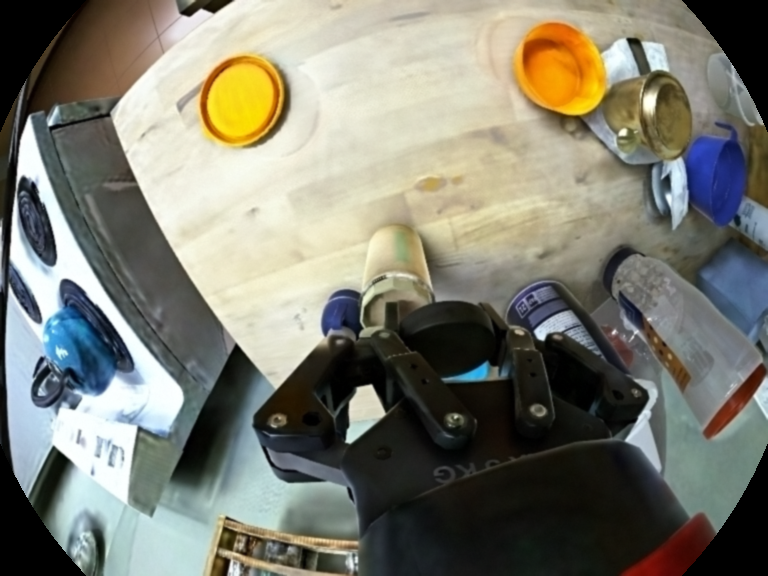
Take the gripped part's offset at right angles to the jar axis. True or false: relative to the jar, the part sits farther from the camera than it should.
False
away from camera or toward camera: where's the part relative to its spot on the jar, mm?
toward camera, 4 mm
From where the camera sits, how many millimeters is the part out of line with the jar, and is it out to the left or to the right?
25 mm, to the right
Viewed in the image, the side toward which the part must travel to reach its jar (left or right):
Left
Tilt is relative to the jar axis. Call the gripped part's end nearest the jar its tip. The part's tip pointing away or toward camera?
toward
